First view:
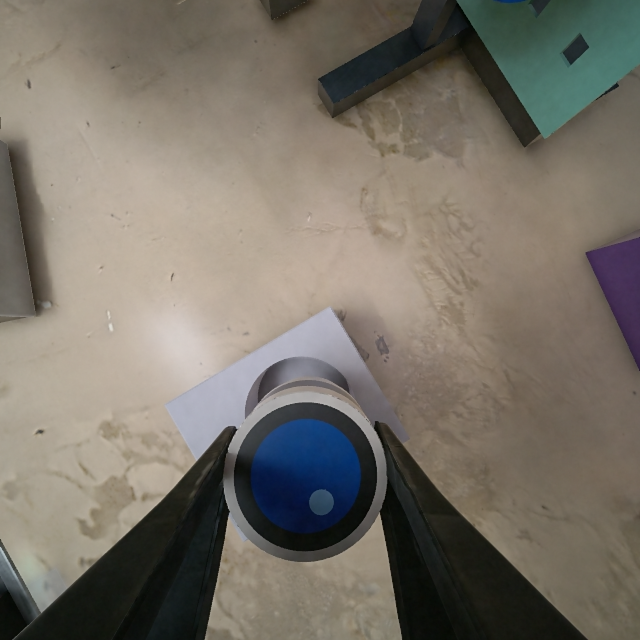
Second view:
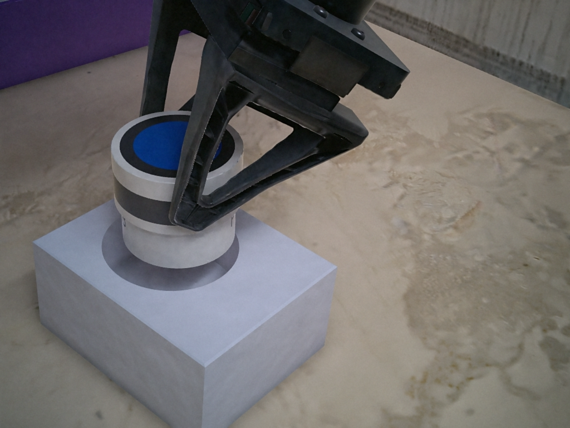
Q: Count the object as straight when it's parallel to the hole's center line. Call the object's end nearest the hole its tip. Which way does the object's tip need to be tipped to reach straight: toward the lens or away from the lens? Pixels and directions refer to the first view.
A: Toward the lens, by 2.0°.

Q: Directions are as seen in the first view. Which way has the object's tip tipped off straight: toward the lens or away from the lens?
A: Away from the lens, by 2.0°.

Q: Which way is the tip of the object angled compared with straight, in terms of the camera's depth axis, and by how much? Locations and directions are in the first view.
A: Away from the camera, 2.0°

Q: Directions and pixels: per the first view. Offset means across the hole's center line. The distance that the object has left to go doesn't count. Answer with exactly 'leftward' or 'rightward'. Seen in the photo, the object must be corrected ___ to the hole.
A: leftward

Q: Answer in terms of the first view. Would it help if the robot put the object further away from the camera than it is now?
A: No

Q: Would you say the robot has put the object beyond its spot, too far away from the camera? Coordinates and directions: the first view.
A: Yes
